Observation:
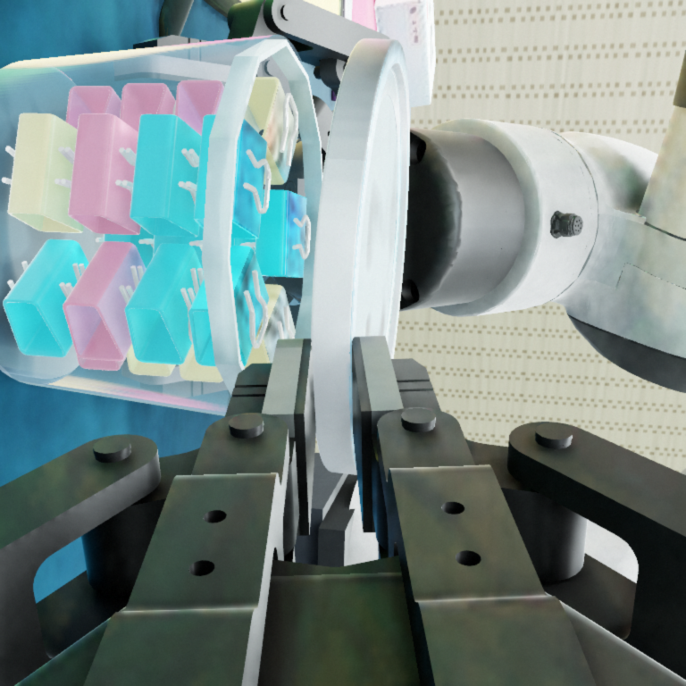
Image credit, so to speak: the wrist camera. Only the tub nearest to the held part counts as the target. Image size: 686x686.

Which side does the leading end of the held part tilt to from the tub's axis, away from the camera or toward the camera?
Toward
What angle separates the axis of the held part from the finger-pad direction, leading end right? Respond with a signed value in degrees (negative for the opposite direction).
-78
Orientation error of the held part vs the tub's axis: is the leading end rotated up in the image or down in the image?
Up
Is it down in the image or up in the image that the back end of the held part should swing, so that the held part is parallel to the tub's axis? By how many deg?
Up, 2°
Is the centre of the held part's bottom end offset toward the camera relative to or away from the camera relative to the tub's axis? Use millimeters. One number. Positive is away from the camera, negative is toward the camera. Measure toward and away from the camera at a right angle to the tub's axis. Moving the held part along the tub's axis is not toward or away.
-7
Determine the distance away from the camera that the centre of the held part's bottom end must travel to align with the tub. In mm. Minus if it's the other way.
7
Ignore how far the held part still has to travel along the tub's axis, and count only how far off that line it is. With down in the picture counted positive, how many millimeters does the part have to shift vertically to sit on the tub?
-6 mm
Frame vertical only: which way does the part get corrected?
Toward the top
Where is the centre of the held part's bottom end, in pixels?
(354, 261)
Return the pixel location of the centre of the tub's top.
(288, 235)
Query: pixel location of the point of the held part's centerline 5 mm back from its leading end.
(374, 263)
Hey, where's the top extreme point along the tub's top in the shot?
(293, 45)
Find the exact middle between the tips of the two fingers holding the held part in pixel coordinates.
(332, 397)
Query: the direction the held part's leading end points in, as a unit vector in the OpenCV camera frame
[-0.98, -0.09, 0.15]
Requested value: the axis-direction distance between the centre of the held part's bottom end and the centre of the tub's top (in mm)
19 mm
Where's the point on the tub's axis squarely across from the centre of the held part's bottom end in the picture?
(360, 238)
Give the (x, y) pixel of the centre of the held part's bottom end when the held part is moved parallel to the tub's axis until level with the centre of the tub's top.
(279, 258)
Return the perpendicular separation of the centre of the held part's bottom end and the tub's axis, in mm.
10 mm
